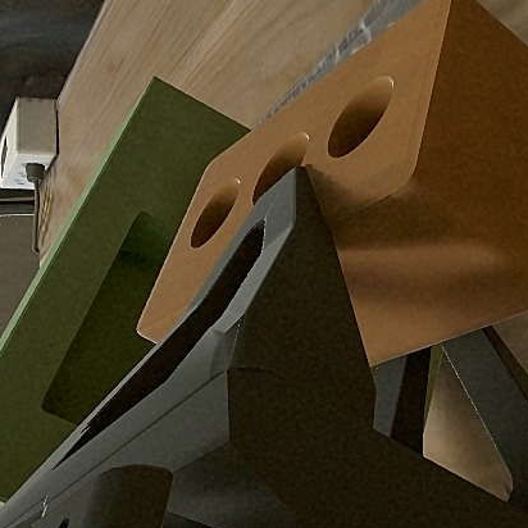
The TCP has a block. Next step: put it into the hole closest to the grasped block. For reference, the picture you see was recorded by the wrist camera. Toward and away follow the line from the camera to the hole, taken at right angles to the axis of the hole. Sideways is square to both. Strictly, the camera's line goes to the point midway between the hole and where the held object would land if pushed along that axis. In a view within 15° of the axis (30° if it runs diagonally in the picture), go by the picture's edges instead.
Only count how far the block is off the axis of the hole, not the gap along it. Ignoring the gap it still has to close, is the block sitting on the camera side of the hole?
No
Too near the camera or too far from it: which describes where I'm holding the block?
Too far from it.
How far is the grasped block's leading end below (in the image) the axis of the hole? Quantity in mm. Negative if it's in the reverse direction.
-3.7
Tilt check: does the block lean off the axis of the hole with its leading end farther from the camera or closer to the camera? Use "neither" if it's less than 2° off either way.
Closer
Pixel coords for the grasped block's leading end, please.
[233, 279]
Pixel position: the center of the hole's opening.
[167, 336]
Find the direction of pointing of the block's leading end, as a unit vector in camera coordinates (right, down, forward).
[-0.64, 0.41, 0.65]
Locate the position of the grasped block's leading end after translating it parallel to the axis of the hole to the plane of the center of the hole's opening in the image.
[204, 298]
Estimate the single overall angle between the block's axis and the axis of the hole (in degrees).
12°
